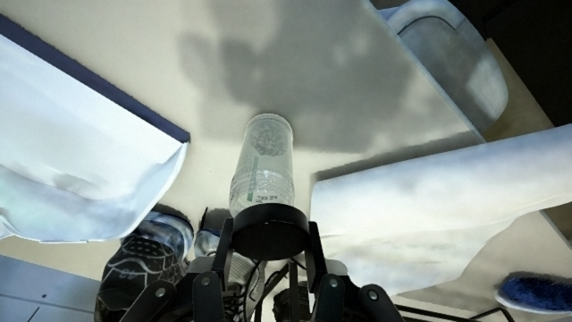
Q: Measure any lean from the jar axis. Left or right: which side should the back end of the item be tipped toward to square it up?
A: Left
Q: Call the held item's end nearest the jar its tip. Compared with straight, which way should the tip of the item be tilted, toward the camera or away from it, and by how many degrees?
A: Away from the camera, 4°
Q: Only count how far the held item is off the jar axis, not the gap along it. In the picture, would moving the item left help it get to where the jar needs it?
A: Yes
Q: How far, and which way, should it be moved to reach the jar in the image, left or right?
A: 7.6 mm left
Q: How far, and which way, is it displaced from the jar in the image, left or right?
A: 7.6 mm right
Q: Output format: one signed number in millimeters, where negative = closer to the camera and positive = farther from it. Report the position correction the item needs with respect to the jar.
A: -3.0
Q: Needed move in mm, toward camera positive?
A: 3.0 mm
